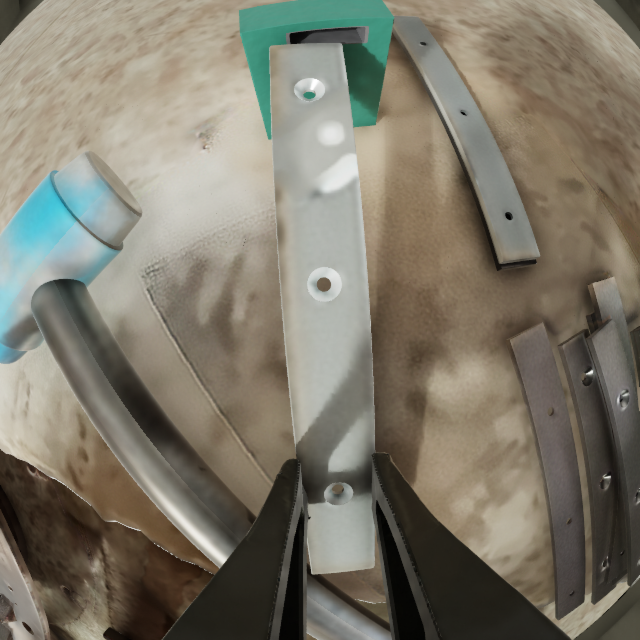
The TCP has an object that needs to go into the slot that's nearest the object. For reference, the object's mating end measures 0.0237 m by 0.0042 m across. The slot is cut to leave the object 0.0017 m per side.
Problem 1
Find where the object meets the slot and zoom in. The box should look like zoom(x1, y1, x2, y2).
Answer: zoom(140, 0, 450, 310)
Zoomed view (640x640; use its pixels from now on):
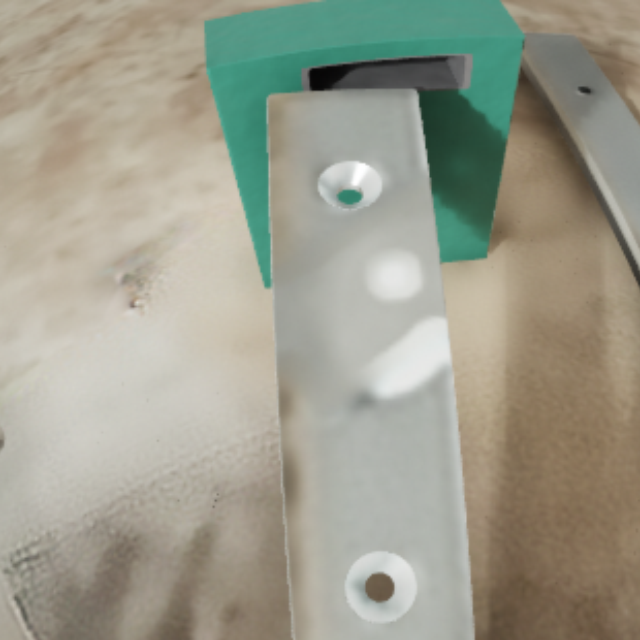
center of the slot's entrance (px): (388, 76)
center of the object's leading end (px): (342, 96)
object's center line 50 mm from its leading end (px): (363, 364)
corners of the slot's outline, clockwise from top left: (307, 68), (466, 55), (463, 87), (311, 101)
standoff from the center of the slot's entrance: 10 mm
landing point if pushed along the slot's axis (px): (334, 69)
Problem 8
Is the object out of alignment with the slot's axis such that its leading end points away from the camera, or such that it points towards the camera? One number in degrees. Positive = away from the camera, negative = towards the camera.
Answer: -12
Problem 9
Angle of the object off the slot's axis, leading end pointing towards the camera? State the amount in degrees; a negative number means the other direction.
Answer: +12
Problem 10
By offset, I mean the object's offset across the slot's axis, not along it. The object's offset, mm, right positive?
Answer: -8 mm
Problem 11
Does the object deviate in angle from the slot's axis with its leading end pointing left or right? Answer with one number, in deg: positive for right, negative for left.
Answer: +8
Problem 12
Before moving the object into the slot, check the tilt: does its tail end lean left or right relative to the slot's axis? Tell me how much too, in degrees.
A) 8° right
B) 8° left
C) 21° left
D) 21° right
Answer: B
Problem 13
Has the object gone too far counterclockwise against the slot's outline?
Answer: No
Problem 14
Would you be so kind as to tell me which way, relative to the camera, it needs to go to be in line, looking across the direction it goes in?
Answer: Away from the camera
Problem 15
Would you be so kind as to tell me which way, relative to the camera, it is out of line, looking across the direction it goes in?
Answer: Toward the camera
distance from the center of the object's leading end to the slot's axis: 10 mm
